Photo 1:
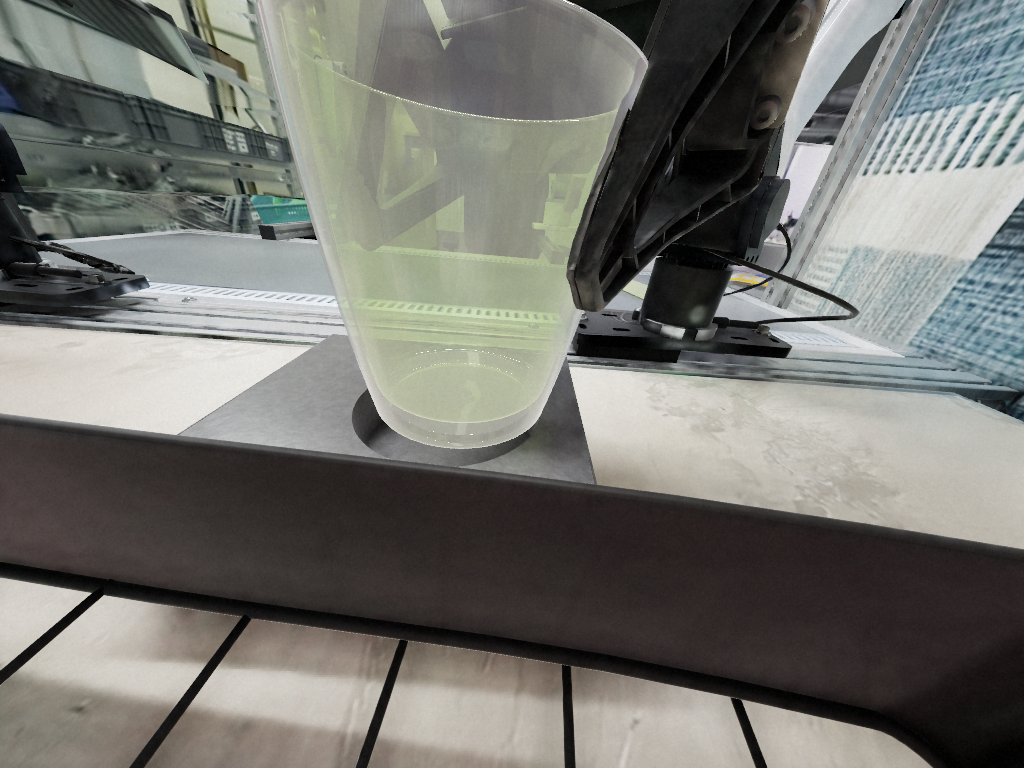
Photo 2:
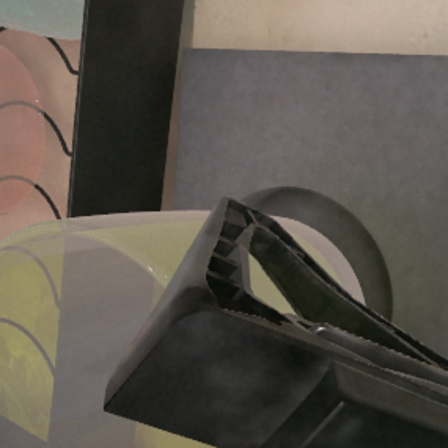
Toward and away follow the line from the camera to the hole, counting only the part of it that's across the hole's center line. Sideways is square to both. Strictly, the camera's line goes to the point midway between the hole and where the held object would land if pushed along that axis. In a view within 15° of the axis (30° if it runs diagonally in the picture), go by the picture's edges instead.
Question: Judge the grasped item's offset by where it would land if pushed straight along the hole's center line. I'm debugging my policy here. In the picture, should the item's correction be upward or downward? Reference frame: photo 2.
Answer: Upward
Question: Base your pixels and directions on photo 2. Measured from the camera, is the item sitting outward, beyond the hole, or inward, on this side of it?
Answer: Outward
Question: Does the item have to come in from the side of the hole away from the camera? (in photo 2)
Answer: Yes
